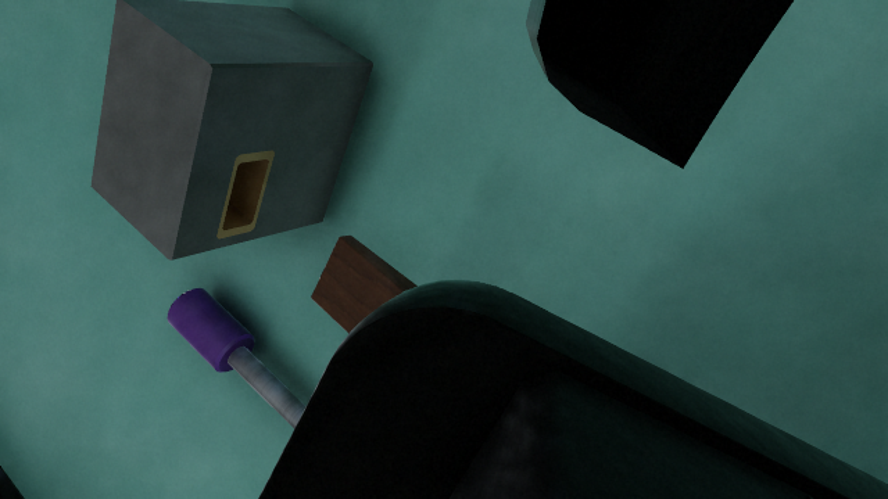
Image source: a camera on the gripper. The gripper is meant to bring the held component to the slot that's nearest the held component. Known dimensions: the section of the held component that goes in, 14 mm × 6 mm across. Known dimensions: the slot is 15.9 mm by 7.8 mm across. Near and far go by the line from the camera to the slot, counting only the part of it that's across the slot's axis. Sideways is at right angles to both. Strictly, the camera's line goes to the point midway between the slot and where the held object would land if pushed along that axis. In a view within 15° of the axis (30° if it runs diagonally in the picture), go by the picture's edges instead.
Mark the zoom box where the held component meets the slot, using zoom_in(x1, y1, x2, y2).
zoom_in(150, 50, 450, 350)
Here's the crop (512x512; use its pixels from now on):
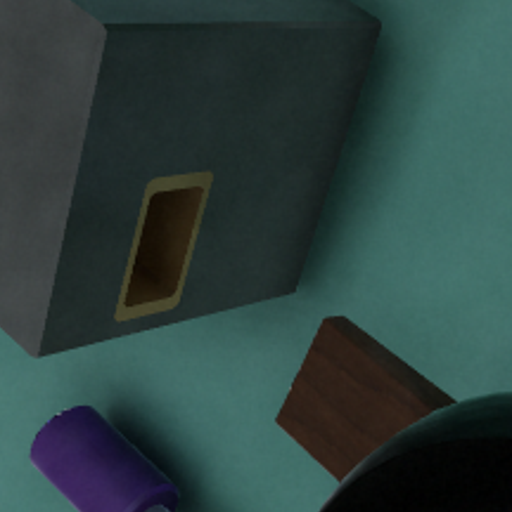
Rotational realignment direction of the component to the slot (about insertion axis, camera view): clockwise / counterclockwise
counterclockwise
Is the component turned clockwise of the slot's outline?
Yes.
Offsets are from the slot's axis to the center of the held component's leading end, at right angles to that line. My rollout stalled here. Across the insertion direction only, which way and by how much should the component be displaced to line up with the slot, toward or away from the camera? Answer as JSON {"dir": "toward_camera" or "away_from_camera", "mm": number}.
{"dir": "away_from_camera", "mm": 3}
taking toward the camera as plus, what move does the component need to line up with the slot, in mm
-3 mm
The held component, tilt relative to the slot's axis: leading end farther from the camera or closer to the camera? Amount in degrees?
Closer, 0.9°
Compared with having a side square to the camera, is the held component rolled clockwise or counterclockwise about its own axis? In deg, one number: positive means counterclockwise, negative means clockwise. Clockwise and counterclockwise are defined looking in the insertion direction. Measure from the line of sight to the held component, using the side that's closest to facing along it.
29.9
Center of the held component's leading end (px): (306, 367)
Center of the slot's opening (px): (163, 247)
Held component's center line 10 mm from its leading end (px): (371, 422)
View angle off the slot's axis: 52.0°
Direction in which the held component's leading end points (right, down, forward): [-0.74, -0.56, 0.38]
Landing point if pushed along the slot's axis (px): (147, 236)
